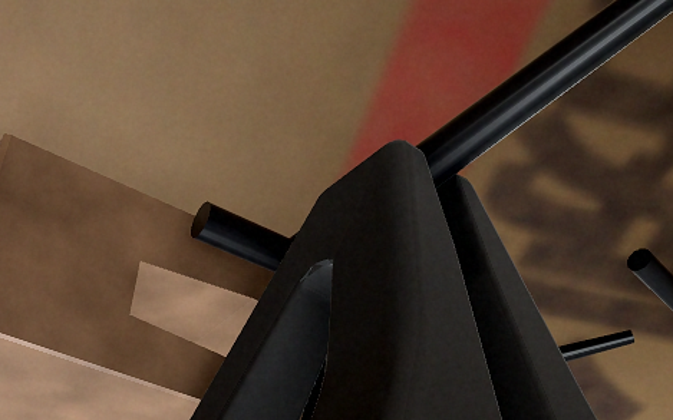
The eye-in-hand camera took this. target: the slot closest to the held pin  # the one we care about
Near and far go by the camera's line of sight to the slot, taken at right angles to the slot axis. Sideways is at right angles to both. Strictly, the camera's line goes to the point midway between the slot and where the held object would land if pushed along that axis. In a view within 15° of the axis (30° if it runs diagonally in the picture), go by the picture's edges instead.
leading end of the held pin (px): (287, 269)
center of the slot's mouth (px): (249, 331)
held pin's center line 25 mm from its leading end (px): (415, 174)
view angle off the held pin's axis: 43 deg
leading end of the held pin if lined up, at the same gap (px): (265, 319)
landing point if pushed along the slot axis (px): (271, 281)
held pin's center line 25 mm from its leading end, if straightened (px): (416, 172)

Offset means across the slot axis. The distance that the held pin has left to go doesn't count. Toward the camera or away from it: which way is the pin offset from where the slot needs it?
Away

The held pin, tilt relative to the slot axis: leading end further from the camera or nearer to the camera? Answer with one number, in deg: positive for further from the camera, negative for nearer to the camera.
1

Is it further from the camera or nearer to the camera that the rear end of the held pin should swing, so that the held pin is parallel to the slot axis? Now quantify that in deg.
1 deg further

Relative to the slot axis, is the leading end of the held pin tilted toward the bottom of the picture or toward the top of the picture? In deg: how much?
0 deg
